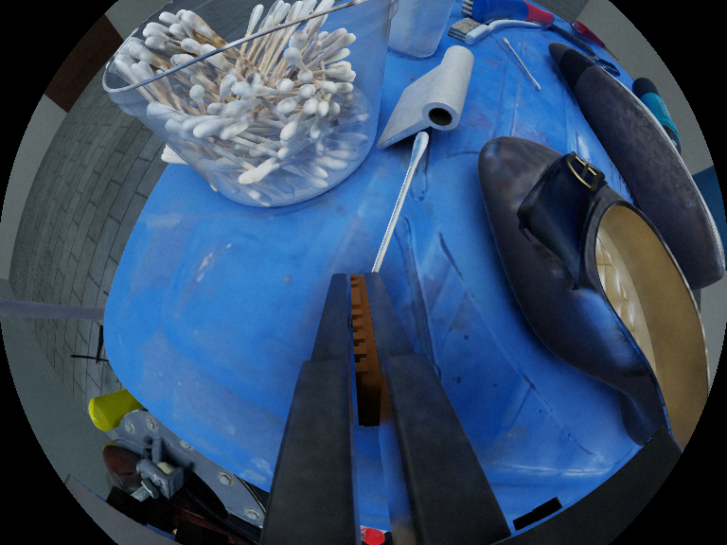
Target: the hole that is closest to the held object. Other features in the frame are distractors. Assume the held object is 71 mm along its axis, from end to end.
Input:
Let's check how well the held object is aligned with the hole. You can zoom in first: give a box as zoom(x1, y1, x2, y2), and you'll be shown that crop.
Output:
zoom(380, 110, 490, 220)
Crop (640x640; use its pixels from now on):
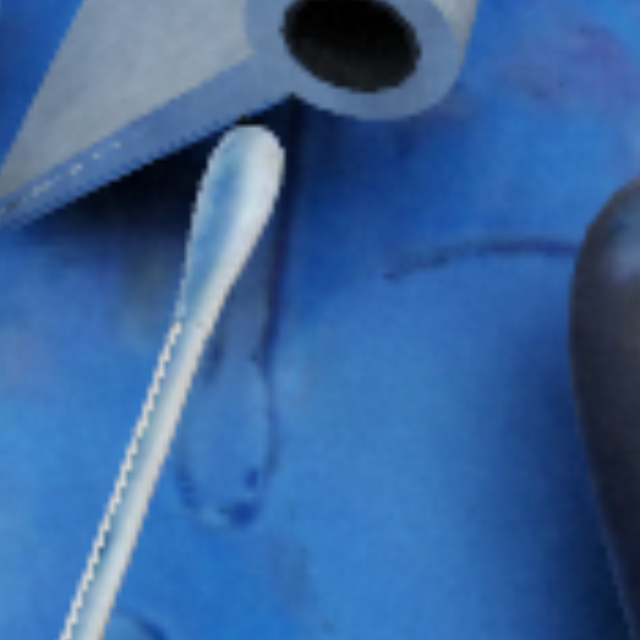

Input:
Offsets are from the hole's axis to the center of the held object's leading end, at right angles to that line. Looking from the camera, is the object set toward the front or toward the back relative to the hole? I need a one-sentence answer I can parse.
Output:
It is set toward the back.

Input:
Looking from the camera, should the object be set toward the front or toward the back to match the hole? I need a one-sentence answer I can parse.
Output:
It should be set toward the front.

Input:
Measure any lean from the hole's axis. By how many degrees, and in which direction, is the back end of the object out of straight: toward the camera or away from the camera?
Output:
8°, away from the camera

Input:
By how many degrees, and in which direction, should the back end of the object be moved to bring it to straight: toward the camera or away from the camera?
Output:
8°, toward the camera
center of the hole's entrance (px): (350, 41)
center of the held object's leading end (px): (258, 133)
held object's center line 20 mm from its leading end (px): (164, 403)
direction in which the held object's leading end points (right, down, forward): [0.34, -0.94, 0.00]
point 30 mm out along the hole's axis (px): (212, 440)
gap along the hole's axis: 2.6 mm
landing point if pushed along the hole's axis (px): (268, 107)
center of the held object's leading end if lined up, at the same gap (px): (341, 68)
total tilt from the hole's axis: 8°
